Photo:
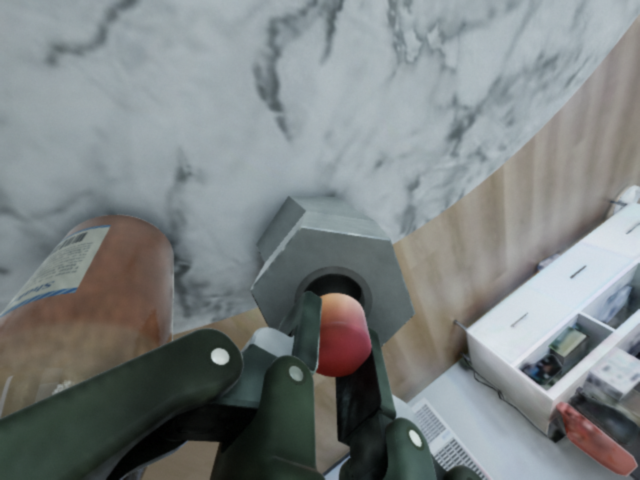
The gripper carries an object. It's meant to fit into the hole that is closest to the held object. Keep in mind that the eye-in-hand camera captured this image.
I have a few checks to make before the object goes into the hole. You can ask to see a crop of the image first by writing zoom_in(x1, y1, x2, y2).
zoom_in(260, 250, 410, 400)
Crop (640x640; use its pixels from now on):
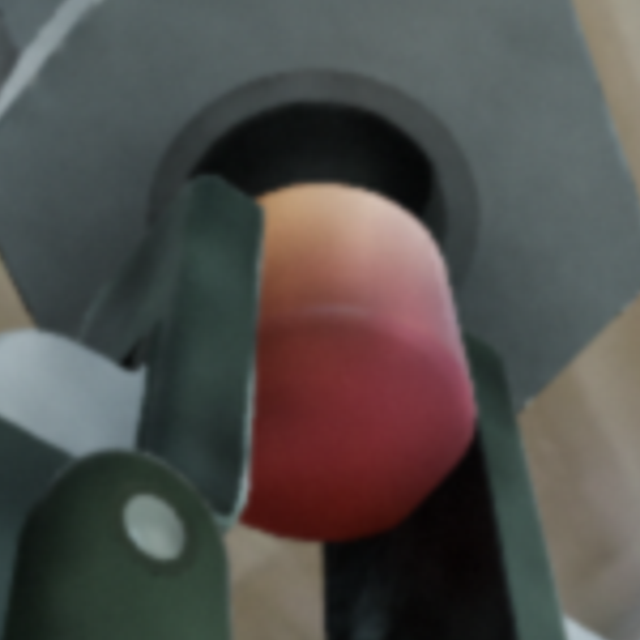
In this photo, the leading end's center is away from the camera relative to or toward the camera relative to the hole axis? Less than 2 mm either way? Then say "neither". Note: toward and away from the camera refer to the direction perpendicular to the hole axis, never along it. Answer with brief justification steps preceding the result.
Leading end at [317, 293], hole at [313, 224]
Gap along the axis ≈ 12.3 mm
Pushed straight in, it lands at [313, 230]
Its miss has a component of 5.9 px away from the camera
Scale that way ≈ 8.35 px/mm
Offset = 5.9 / 8.35 = 0.7 mm
=> neither
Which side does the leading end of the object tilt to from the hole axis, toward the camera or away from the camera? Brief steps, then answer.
If it were straight, the object would be seen about 32° from end-on
It's seen about 37° from end-on
Its back end leans 37 - 32 = 5° away from the camera, so its leading end points toward the camera
=> Toward
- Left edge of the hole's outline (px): [180, 231]
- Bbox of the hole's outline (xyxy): [180, 101, 447, 339]
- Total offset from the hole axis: 0.7 mm
